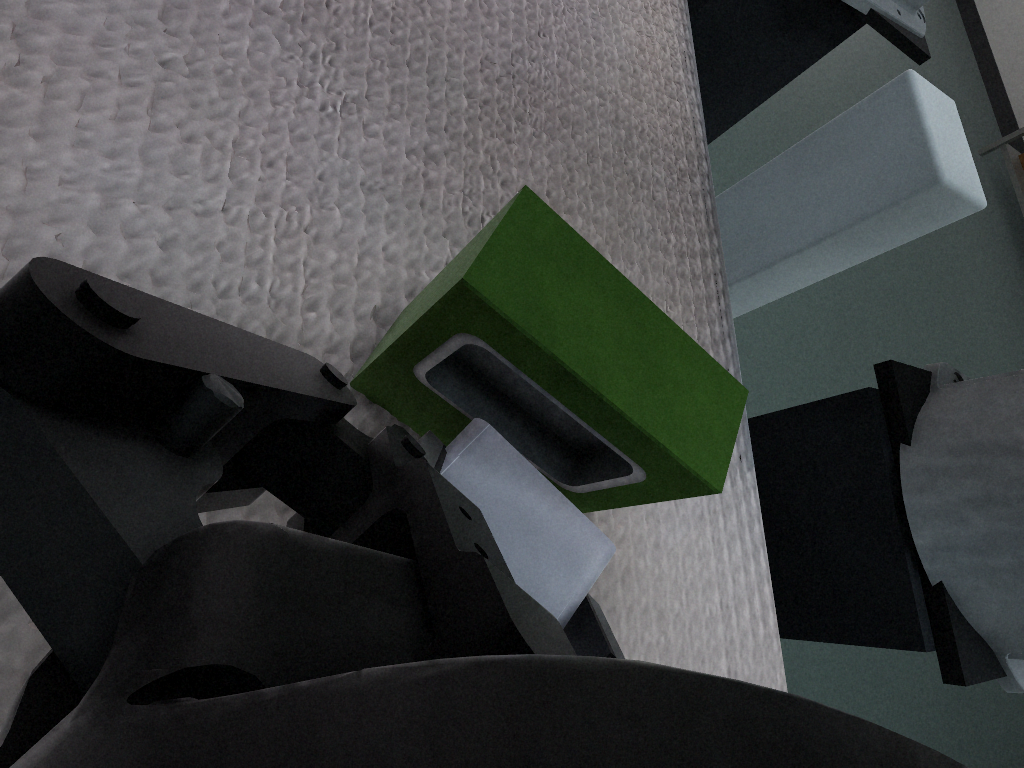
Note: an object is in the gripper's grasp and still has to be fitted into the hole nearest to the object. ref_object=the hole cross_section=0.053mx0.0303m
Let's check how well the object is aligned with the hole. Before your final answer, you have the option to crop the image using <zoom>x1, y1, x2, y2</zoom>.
<zoom>300, 280, 710, 690</zoom>
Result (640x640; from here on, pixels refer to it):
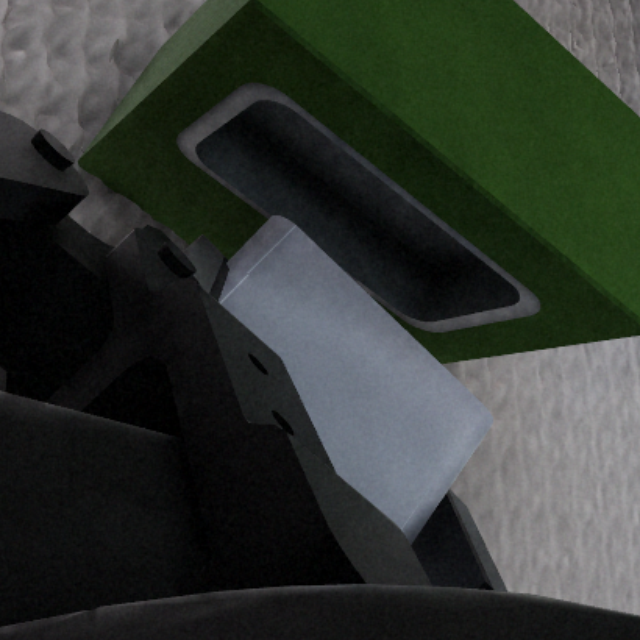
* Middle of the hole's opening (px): (353, 223)
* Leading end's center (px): (360, 332)
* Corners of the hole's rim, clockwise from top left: (186, 151), (269, 91), (533, 301), (417, 325)
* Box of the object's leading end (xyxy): [238, 208, 503, 439]
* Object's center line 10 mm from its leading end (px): (325, 375)
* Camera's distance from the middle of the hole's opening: 14.7 cm
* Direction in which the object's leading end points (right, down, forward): [0.61, -0.63, 0.49]
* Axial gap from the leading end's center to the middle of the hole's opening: 9 mm
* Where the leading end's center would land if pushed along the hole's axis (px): (380, 288)
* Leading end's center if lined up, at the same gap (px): (330, 270)
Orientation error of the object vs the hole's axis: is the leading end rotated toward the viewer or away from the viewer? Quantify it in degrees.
1° away
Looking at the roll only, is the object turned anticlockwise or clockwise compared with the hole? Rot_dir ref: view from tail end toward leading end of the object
Anticlockwise
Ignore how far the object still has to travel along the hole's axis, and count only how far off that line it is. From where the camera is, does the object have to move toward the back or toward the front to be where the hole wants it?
front
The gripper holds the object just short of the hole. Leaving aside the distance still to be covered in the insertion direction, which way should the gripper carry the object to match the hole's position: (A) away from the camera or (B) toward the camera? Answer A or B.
B
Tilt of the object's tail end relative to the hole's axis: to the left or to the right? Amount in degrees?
14° left
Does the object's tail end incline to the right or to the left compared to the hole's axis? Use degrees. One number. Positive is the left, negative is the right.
14
